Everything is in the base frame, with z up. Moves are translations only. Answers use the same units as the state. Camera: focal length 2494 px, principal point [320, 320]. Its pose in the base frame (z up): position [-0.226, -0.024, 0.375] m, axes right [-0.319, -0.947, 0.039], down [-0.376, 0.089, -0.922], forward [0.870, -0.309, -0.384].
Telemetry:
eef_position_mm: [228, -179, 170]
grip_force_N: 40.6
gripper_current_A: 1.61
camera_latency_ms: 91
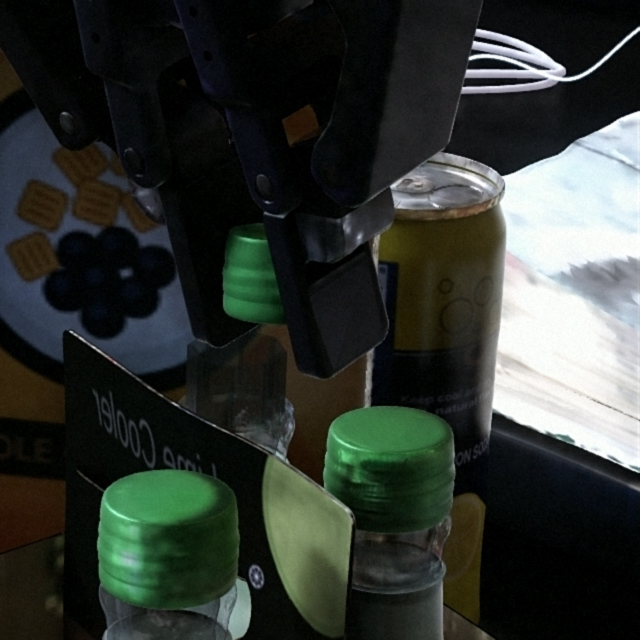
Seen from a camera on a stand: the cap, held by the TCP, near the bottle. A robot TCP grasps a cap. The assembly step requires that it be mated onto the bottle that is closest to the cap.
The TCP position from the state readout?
[228, -179, 170]
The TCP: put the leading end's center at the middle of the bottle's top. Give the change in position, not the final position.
[8, 8, -10]
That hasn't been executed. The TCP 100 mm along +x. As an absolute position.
[328, -179, 170]
